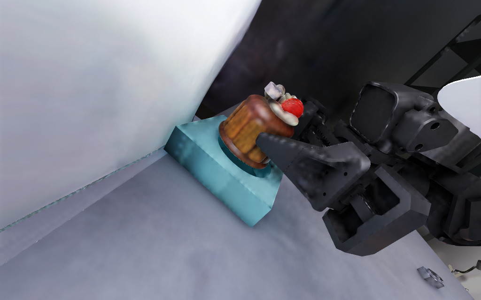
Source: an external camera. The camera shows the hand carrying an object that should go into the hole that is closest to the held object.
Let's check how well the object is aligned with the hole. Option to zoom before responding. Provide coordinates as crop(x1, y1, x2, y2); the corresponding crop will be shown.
crop(160, 40, 310, 190)
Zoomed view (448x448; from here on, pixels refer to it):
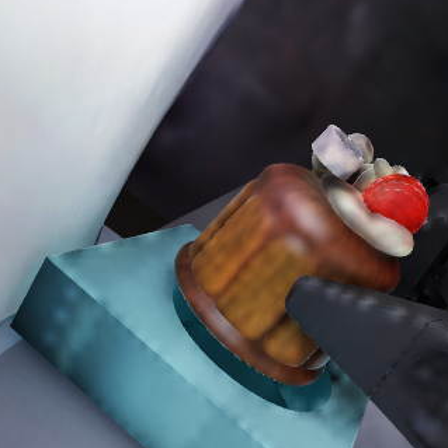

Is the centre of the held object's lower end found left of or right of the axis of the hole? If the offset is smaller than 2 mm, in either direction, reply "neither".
Left

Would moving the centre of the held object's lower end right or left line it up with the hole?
Right

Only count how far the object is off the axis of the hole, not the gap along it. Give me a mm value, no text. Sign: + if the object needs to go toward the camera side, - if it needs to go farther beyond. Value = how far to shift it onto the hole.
2.1

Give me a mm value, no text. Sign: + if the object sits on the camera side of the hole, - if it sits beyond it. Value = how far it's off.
-2.1

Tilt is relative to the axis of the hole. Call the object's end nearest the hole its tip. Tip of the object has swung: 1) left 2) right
1

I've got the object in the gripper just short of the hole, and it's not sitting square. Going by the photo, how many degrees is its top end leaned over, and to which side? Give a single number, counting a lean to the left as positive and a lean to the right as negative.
-4°
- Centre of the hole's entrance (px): (255, 336)
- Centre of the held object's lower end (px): (248, 313)
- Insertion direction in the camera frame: [-0.55, 0.71, 0.43]
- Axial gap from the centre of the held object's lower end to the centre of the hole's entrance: 4.3 mm
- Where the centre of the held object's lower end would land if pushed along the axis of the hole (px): (241, 322)
